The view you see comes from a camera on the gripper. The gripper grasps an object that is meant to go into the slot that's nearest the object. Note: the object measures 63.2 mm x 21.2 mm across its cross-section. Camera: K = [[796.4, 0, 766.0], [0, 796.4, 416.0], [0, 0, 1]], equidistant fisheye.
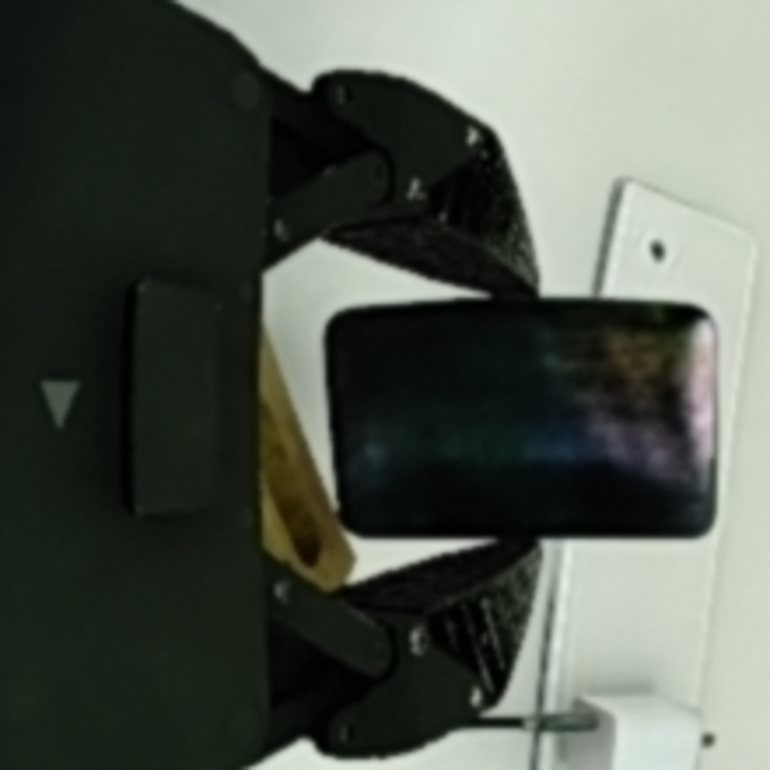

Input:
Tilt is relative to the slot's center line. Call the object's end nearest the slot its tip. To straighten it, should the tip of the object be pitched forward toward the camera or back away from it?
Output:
The tip should be pitched forward toward the camera.

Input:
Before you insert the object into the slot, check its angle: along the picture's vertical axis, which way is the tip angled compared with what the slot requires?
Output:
Up

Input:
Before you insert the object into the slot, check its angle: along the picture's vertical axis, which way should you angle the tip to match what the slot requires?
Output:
Down

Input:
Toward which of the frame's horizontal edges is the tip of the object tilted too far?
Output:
Toward the top edge

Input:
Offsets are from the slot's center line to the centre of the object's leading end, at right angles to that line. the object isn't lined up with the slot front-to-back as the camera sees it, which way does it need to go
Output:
forward, toward the camera

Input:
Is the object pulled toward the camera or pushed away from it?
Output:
pushed
